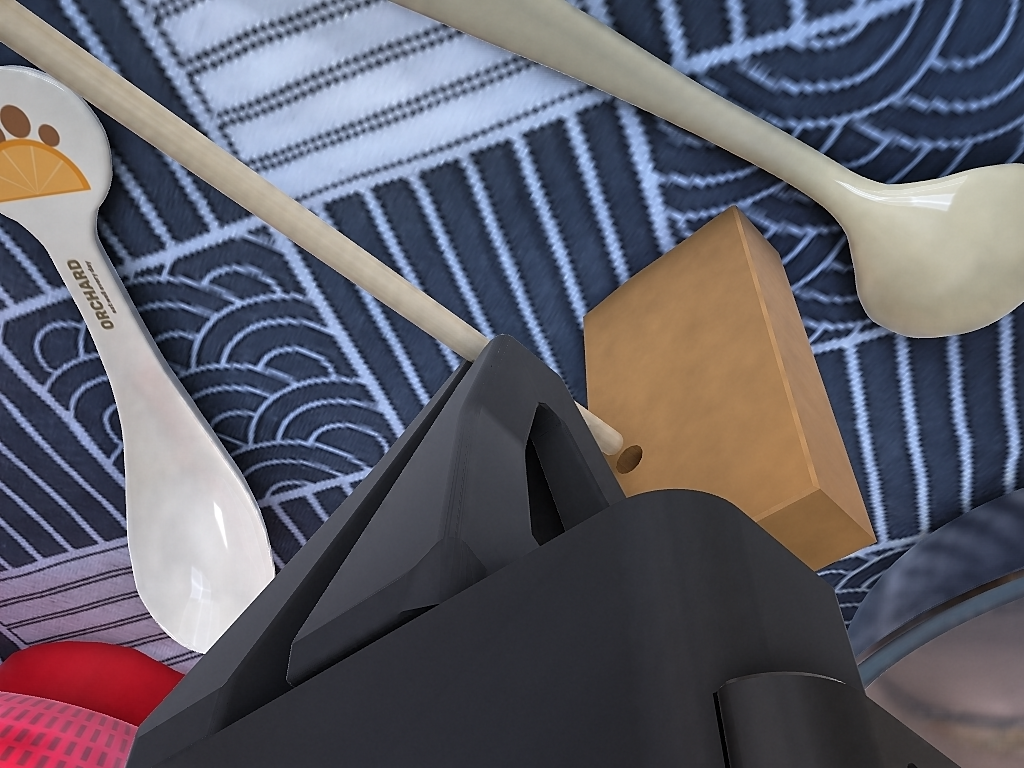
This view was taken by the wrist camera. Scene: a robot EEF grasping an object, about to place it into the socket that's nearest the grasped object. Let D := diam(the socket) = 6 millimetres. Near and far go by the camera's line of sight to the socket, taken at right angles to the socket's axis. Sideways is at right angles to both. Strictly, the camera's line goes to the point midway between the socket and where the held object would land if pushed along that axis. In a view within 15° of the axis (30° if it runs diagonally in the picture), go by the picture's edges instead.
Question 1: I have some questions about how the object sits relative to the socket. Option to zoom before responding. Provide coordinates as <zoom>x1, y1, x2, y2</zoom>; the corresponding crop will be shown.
<zoom>570, 400, 670, 500</zoom>
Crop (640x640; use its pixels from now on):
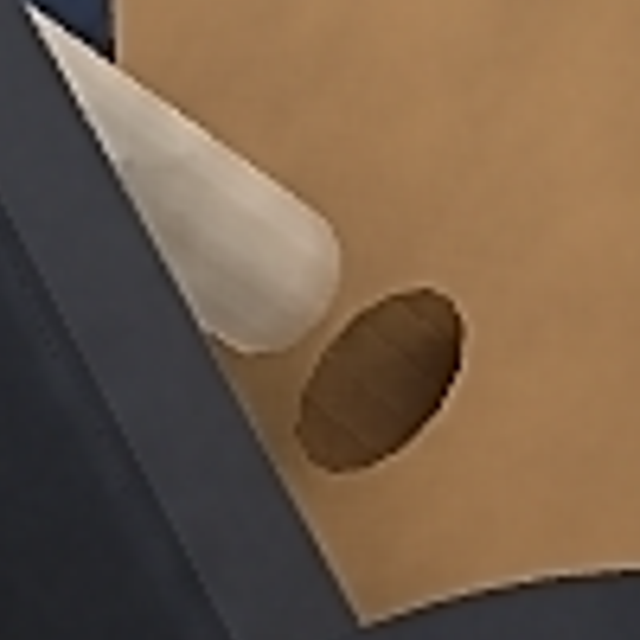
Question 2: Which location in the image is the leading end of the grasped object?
[291, 293]
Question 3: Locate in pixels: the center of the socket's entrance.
[380, 380]
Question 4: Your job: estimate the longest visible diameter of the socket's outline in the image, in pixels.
213 px
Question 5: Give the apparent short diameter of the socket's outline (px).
126 px
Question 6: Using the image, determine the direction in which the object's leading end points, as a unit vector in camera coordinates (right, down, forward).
[0.69, 0.48, 0.54]
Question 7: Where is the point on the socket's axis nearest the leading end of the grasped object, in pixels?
[286, 303]
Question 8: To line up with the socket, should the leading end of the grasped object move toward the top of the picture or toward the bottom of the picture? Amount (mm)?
Down, 0.3 mm
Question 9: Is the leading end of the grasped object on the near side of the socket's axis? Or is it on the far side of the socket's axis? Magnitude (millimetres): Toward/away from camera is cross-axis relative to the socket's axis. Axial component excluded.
Far side, 0.1 mm
